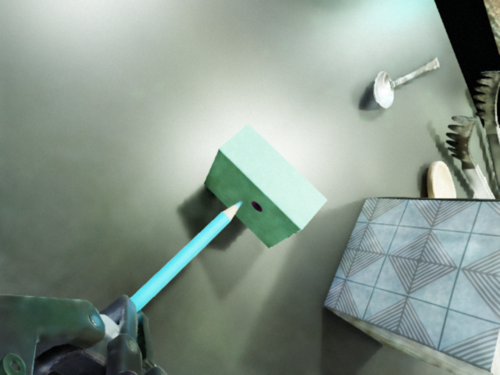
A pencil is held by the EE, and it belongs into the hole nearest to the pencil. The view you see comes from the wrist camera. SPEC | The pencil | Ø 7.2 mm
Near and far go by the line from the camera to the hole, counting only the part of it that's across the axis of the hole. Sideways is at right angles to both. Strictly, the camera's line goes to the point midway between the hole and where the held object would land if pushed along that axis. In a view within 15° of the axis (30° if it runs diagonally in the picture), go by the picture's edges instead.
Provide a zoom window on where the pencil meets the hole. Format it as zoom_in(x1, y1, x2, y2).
zoom_in(190, 150, 290, 250)
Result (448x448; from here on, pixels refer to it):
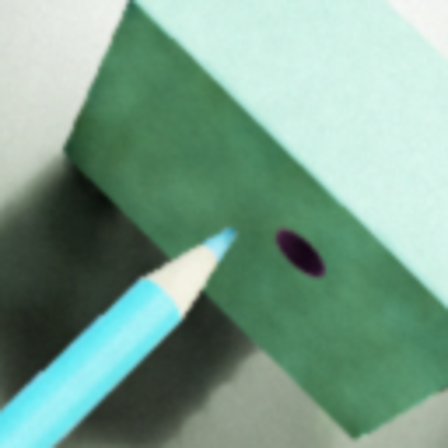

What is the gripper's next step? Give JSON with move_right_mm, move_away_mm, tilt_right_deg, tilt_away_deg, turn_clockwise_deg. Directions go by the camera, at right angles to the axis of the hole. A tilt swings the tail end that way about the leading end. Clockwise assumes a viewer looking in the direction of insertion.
{"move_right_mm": 8.3, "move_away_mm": 2.3, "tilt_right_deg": 0, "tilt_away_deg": 3, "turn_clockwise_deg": 0}

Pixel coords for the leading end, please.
(234, 229)

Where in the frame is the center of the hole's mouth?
(300, 253)

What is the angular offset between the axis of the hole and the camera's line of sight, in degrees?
65°

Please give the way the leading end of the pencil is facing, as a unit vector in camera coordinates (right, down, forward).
[0.63, -0.60, 0.49]

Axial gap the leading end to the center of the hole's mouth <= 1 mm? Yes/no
no

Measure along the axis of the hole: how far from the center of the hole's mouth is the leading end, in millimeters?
5.4 mm

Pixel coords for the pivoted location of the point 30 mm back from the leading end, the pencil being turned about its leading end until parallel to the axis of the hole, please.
(72, 388)

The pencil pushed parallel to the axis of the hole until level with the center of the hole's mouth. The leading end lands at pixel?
(260, 203)

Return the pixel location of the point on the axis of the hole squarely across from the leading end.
(274, 280)
